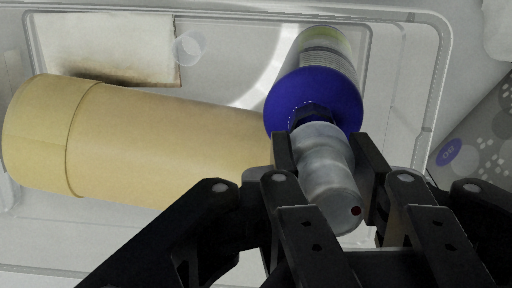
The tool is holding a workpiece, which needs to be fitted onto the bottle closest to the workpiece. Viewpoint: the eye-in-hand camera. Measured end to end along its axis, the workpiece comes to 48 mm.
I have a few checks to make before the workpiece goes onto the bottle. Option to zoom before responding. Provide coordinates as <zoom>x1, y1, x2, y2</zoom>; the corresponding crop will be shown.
<zoom>260, 70, 440, 250</zoom>
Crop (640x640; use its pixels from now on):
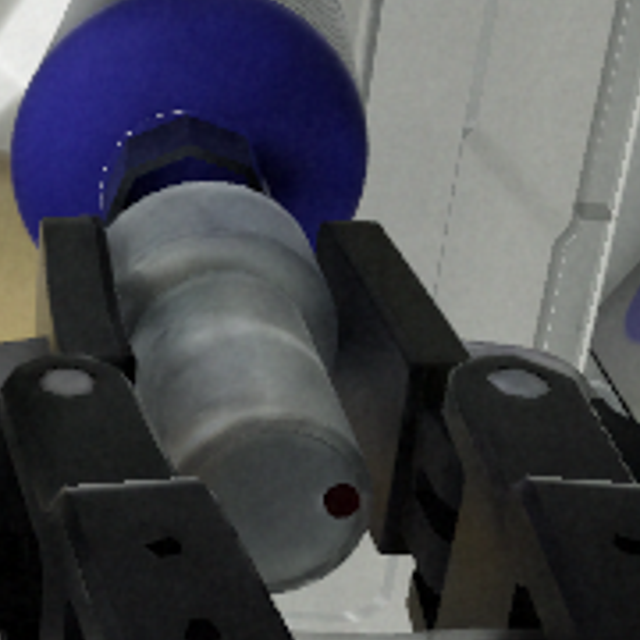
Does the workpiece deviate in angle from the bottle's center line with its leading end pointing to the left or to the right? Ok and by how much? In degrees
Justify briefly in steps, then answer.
Leading end at (198, 290)
30 mm back along its center line: (249, 413)
If it were straight, that would be at (212, 419)
The difference has a component of 37.9 px to the right
At about 10.11 px/mm, that's 37.9 / 10.11 = 3.7 mm
Its back end leans asin(3.7 / 30) = 7° that way, so its leading end points to the left
Answer: 7 deg left
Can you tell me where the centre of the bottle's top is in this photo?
(189, 226)
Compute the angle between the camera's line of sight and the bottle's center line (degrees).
23
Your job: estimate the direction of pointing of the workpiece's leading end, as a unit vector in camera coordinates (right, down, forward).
[-0.04, -0.39, 0.92]
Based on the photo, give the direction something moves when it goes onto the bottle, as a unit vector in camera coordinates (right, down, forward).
[0.09, -0.41, 0.91]
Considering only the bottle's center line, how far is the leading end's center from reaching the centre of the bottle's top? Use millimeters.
19.4 mm
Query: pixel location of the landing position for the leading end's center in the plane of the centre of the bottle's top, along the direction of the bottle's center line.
(192, 227)
